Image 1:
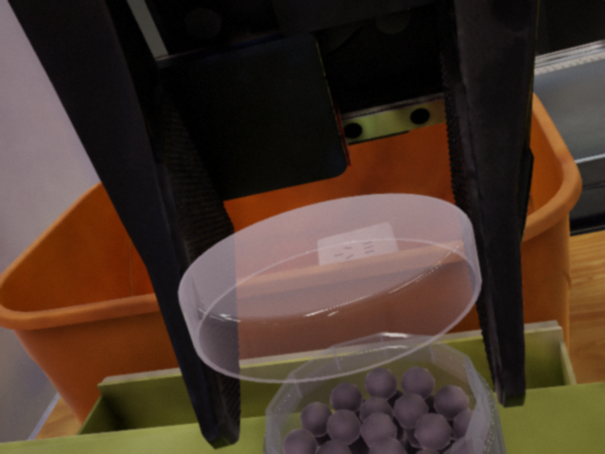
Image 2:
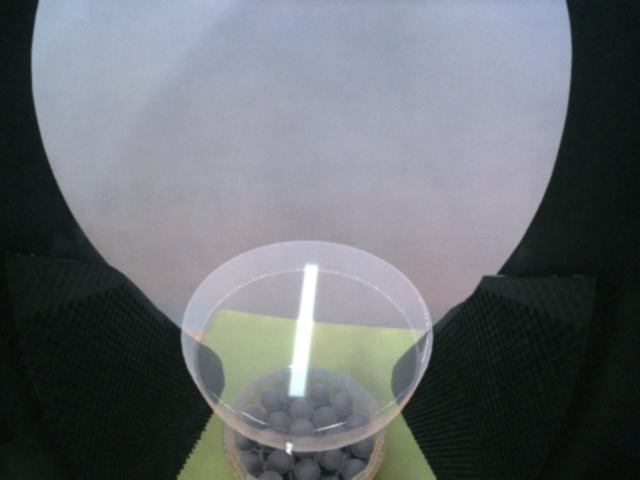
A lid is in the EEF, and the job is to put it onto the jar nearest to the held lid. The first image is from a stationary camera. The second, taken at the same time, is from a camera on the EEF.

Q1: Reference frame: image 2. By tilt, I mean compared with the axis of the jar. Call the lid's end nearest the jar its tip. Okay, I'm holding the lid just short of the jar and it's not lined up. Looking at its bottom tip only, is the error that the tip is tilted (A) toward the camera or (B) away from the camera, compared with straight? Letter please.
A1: B
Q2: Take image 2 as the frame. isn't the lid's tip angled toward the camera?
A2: no
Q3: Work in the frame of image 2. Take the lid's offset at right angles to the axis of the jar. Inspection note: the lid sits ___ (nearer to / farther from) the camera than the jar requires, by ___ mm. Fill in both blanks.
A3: Farther from, 7.0 mm
